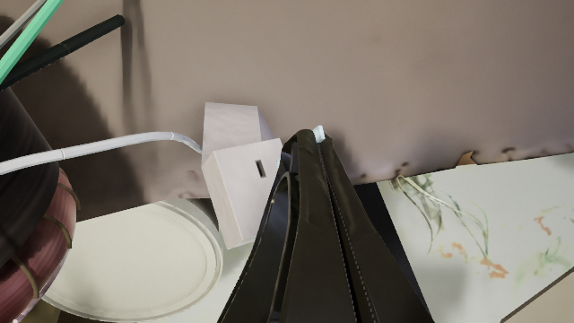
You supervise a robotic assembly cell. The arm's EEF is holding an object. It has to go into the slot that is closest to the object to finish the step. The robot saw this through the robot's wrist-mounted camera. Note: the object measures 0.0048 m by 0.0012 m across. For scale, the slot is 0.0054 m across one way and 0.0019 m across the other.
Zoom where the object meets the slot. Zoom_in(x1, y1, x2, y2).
zoom_in(220, 120, 320, 220)
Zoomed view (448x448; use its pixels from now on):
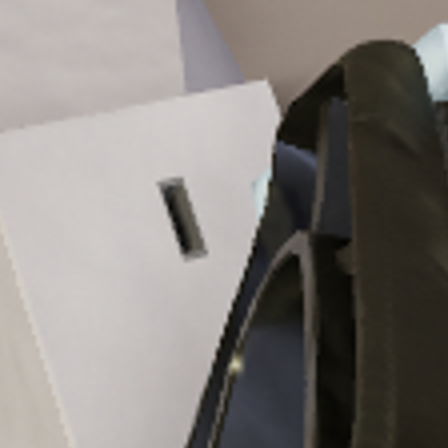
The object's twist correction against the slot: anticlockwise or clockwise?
The twist correction is anticlockwise.
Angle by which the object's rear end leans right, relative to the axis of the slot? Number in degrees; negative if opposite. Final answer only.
0
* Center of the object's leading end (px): [262, 212]
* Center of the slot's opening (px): [182, 218]
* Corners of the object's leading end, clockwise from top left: [250, 183], [264, 183], [274, 242], [260, 242]
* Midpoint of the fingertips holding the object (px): [383, 92]
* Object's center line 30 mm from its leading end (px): [444, 59]
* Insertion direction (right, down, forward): [-0.40, 0.34, 0.85]
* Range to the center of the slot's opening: 15.4 cm
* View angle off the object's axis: 30°
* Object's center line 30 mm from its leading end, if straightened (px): [444, 57]
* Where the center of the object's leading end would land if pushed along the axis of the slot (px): [248, 224]
